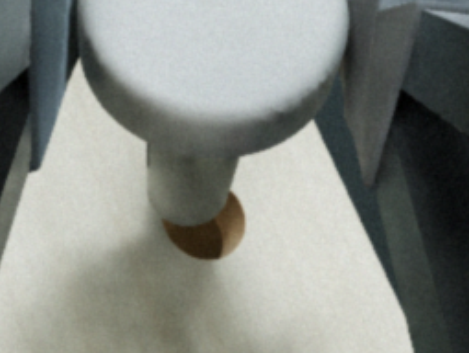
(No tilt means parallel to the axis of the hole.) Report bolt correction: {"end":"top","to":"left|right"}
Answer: {"end":"top","to":"right"}

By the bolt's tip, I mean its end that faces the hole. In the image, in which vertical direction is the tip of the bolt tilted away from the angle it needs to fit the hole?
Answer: Down

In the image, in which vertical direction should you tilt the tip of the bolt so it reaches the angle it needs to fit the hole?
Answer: Up

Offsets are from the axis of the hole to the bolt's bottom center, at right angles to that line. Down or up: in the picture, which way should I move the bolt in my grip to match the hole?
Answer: down

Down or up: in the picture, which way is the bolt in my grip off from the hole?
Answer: up

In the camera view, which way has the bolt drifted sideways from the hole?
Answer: To the left

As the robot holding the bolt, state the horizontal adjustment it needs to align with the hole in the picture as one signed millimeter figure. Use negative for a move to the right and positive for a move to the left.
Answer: -4.0 mm

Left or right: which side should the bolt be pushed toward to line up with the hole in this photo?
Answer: right
